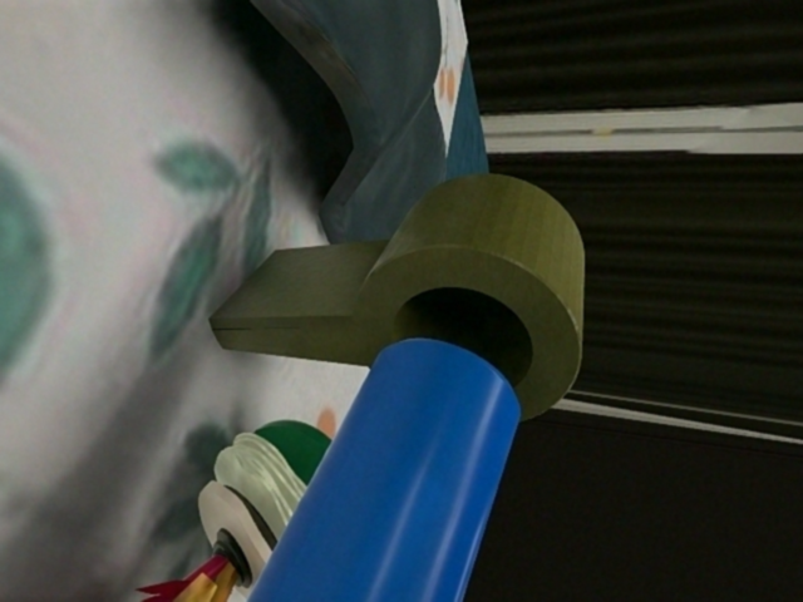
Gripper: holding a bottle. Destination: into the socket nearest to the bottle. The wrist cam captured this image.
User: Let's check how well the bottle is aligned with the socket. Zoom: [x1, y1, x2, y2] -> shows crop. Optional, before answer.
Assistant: [300, 132, 770, 602]
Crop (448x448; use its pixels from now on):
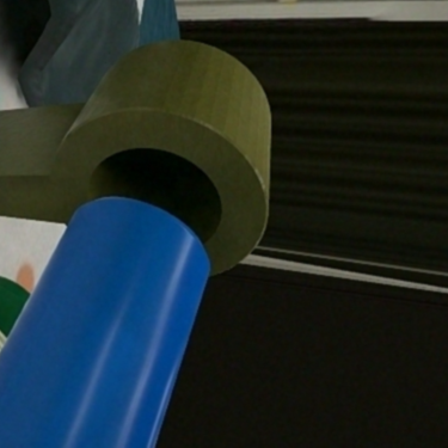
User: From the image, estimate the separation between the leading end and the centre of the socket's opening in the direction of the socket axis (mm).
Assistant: 12.1 mm
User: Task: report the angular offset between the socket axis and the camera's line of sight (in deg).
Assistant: 42 deg
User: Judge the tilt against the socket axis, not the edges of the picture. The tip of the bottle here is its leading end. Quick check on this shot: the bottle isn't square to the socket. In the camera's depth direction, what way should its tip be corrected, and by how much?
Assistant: Away from the camera, 16°
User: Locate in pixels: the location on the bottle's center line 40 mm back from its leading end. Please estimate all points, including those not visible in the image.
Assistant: (73,401)
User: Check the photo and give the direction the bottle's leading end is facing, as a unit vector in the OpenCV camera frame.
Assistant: [0.40, -0.72, 0.56]
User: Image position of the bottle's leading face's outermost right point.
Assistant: (207,264)
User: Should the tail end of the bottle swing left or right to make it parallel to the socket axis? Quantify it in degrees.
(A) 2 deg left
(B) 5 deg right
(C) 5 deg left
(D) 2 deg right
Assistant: B
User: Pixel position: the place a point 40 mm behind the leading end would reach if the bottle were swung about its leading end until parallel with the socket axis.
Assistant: (94,388)
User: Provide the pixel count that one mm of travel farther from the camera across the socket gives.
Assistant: 2.8
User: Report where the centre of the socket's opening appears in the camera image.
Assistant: (152,205)
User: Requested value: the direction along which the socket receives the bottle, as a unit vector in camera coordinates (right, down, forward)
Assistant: [0.29, -0.57, 0.77]
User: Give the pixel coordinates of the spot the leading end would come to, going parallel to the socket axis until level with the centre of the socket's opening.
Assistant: (152,206)
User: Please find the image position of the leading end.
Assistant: (142,237)
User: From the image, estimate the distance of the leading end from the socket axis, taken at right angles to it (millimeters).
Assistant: 0.4 mm
